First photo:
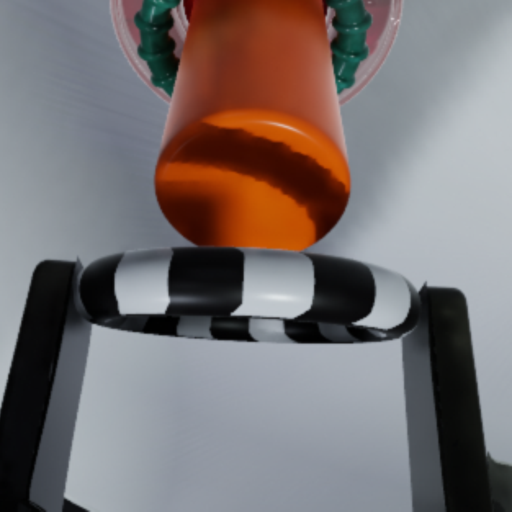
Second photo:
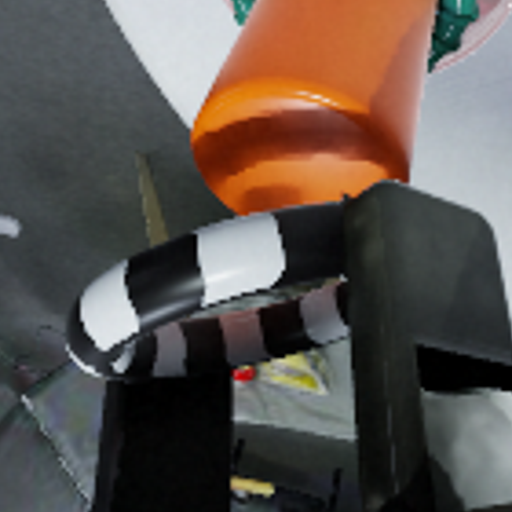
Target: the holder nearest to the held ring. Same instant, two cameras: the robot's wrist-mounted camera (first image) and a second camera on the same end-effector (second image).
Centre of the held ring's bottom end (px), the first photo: (249,273)
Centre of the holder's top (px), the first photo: (251,197)
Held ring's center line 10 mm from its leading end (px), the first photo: (246,330)
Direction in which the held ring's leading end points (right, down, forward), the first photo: [0.06, -0.93, 0.35]
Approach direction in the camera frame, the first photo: [0.03, -0.59, 0.81]
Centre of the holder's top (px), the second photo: (294,174)
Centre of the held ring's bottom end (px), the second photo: (263,266)
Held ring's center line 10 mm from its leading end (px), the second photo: (276,328)
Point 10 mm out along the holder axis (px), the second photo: (280,217)
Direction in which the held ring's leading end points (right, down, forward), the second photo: [-0.24, -0.87, 0.43]
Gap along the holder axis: 20.4 mm
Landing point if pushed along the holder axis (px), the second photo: (293,174)
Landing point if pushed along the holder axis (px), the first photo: (251,197)
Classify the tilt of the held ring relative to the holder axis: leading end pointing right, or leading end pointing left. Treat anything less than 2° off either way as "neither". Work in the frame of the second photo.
Left
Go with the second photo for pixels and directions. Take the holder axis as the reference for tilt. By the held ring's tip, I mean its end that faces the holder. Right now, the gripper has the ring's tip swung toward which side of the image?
Left
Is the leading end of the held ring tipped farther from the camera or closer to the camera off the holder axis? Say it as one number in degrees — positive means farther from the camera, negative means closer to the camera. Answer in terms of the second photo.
-16
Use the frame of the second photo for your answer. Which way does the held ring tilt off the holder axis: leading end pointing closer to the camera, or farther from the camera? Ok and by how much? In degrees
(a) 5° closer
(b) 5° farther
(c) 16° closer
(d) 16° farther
c
